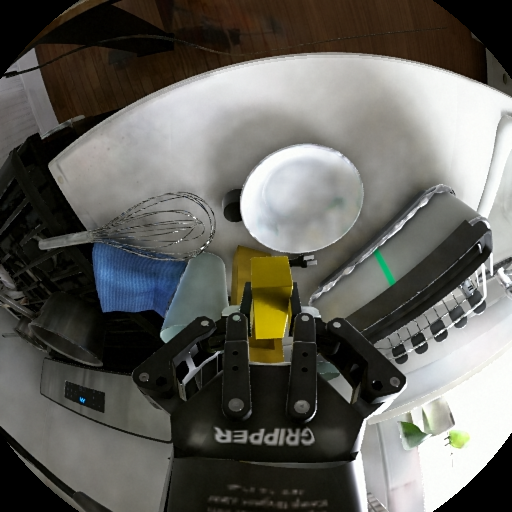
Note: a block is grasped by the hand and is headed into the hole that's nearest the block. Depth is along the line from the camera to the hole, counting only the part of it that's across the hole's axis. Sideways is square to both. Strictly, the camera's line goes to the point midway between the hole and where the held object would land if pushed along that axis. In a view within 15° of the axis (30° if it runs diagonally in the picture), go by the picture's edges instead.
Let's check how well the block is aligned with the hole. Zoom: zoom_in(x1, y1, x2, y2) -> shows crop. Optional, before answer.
zoom_in(220, 220, 370, 370)
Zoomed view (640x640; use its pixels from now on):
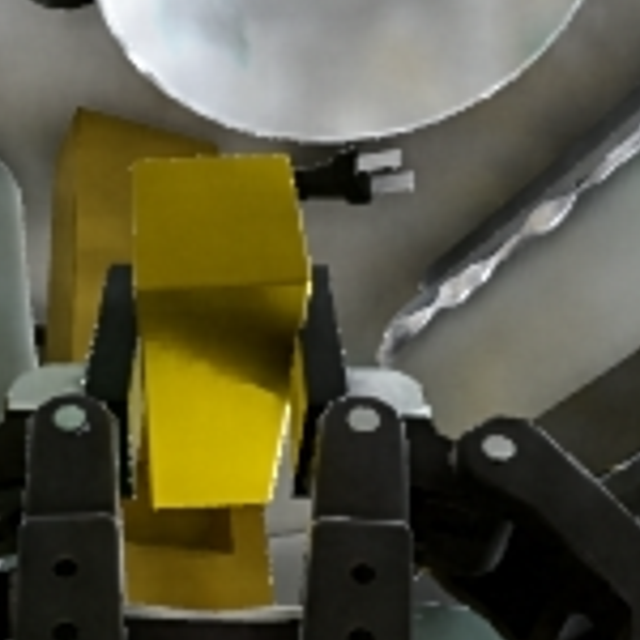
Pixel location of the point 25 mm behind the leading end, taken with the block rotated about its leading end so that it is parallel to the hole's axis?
[256, 399]
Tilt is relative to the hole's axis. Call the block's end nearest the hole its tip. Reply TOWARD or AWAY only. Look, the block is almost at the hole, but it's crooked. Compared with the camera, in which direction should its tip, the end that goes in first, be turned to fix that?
TOWARD
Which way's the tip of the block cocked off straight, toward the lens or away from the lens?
Away
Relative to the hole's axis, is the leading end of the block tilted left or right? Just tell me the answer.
right
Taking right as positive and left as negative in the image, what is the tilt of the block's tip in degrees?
17°
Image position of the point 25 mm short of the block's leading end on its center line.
[209, 398]
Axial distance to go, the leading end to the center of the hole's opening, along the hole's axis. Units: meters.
0.0188 m
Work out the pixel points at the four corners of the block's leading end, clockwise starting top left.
[147, 403], [259, 397], [271, 503], [150, 510]
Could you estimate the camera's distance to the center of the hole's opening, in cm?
22.8 cm
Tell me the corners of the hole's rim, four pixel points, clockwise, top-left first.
[121, 434], [224, 449], [234, 554], [123, 542]
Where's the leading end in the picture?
[207, 452]
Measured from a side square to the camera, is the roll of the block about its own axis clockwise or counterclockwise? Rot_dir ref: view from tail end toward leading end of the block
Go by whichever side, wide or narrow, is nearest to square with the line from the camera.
counterclockwise
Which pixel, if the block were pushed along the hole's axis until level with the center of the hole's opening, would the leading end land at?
[175, 486]
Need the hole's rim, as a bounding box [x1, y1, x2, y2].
[121, 434, 234, 554]
